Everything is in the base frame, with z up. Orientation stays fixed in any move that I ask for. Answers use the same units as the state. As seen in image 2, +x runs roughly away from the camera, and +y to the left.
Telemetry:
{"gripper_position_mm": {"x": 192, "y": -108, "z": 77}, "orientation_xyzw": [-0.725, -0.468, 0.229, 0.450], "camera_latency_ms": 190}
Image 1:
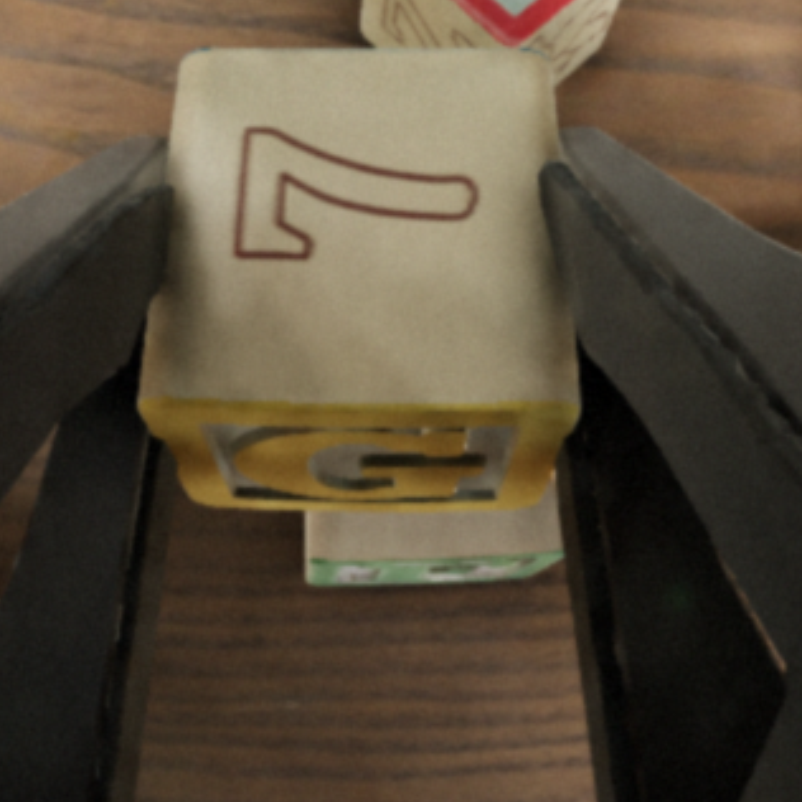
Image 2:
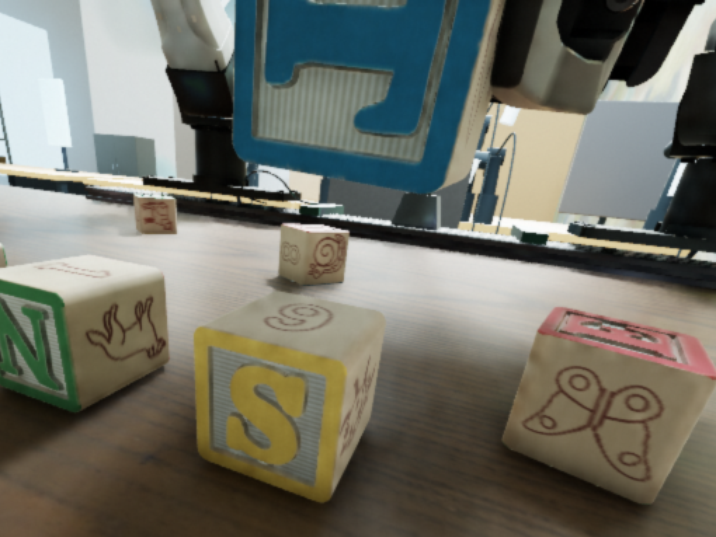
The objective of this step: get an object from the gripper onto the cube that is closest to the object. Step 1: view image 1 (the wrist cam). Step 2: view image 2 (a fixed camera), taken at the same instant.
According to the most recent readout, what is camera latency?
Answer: 190 ms

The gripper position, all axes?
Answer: {"x": 192, "y": -108, "z": 77}

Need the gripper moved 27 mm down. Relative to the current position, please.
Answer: {"x": 0, "y": 0, "z": -27}
